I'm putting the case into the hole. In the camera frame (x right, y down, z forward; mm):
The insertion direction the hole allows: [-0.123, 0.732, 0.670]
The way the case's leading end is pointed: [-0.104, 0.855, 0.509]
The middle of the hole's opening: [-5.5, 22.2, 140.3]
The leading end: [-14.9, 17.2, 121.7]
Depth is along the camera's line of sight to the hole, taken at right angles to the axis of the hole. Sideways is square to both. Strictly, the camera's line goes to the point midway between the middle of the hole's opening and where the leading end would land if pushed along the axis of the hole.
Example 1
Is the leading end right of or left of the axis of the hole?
Left
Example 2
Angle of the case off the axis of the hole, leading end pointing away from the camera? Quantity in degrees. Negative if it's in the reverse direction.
-12
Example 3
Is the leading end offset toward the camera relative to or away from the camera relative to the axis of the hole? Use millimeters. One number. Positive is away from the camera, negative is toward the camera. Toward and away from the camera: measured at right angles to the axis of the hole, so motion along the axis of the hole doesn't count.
-11
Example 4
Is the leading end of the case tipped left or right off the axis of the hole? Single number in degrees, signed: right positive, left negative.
1
